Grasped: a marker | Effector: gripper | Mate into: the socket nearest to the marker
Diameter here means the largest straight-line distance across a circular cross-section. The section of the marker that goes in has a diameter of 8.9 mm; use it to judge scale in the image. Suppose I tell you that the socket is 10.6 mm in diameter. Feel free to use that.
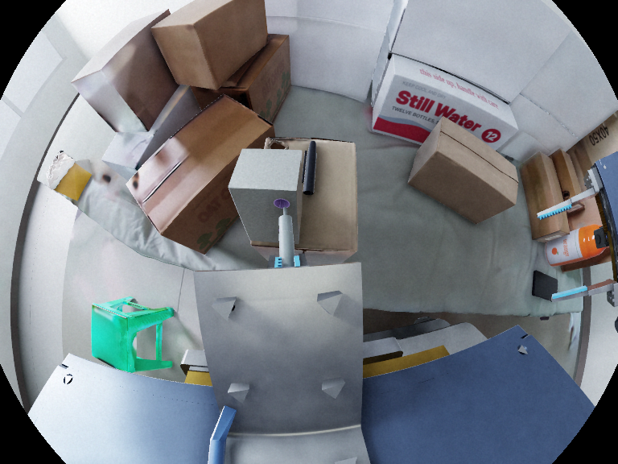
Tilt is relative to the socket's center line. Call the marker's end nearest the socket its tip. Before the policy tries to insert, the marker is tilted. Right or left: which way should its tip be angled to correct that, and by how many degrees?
Right, 9 degrees
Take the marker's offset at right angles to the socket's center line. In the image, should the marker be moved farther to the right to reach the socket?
No
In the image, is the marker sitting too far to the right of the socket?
Yes
